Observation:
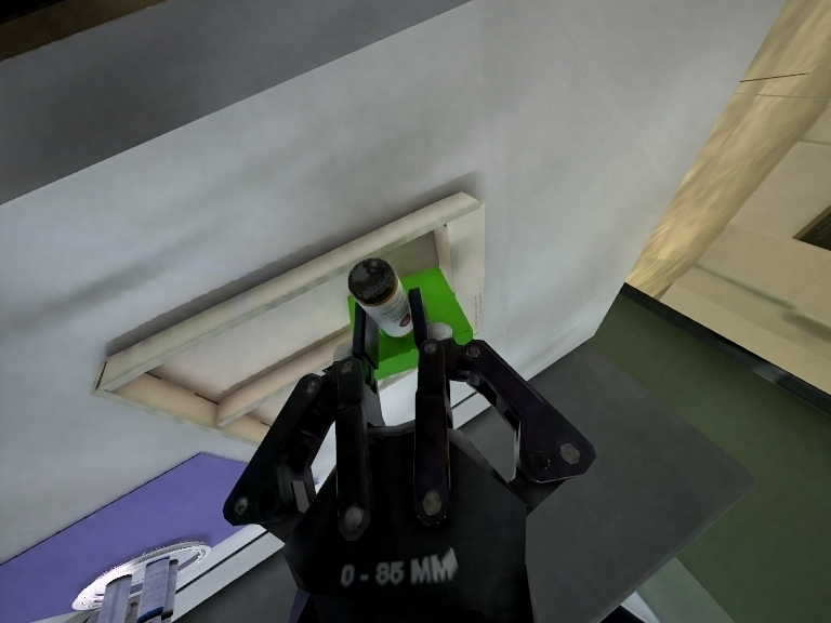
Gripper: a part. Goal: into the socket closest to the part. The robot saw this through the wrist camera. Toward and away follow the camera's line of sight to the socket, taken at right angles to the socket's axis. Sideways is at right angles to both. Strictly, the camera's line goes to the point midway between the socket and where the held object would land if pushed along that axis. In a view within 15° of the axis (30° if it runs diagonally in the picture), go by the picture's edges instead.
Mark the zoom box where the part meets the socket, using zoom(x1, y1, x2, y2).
zoom(280, 190, 480, 390)
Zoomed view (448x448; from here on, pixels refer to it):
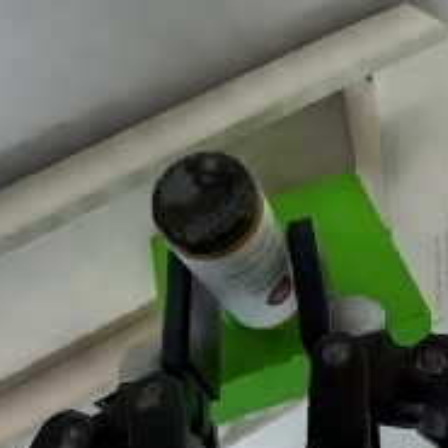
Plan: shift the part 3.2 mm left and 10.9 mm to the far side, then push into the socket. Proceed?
No. Swing the part's tail end 5° right and 16° to the far side, pivoting on its leading end. Then make that move, and slide it straight in.
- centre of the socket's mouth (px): (259, 296)
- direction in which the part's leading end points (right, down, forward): [0.17, 0.38, 0.91]
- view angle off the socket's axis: 40°
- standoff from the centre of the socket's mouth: 7.4 mm
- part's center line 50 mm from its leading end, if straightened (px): (227, 190)
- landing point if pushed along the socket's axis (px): (278, 316)
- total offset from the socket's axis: 11.4 mm
